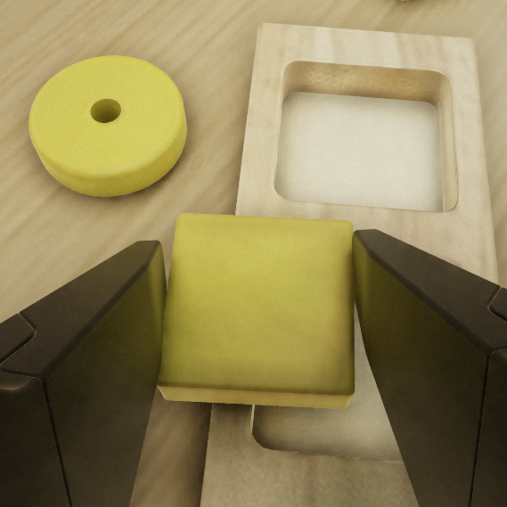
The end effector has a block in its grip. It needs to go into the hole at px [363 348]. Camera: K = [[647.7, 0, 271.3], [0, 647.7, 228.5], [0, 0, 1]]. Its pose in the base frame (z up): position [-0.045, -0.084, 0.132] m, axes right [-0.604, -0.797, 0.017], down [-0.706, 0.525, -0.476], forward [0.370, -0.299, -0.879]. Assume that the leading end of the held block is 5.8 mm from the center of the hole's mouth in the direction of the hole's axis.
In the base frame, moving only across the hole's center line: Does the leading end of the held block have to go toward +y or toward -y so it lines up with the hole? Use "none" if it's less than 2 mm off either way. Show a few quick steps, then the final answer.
Move to the right ≈ 19.7 mm, along [-0.77, -0.63, 0.00]
Move further from the camera ≈ 1.0 mm, along [0.63, -0.77, 0.00]
y: 19.7 × -0.63 + 1.0 × -0.77 = -13.2 mm
Final answer: -y

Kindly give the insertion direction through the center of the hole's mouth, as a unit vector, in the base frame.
[0.00, 0.00, -1.00]

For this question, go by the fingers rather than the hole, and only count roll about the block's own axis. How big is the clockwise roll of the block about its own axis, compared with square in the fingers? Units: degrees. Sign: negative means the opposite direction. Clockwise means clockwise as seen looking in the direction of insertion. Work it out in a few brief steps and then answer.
Across its bottom, its midline runs from (174, 314) to (347, 323)
Square in the fingers, that would run from (173, 323) to (347, 314)
So it's rolled about 6° clockwise
Final answer: 6

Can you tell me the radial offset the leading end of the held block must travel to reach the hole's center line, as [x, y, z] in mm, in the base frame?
[-14.6, -13.3, 0.0]

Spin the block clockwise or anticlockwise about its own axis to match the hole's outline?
clockwise

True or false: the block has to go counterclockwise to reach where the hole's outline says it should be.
False.

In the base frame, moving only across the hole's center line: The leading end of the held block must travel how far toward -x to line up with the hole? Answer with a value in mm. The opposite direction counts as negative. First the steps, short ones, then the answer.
Move to the right ≈ 19.7 mm, along [-0.77, -0.63, 0.00]
Move further from the camera ≈ 1.0 mm, along [0.63, -0.77, 0.00]
x: 19.7 × -0.77 + 1.0 × 0.63 = -14.5 mm
Final answer: 14.5

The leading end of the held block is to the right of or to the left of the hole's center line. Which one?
left

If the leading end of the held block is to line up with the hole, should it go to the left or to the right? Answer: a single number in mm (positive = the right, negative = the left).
19.7

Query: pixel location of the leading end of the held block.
(260, 318)

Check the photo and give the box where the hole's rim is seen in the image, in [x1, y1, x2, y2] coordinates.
[247, 246, 477, 468]

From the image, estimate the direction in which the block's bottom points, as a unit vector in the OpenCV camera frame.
[0.00, 0.48, 0.88]

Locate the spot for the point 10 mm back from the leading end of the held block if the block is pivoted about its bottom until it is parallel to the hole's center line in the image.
(260, 297)
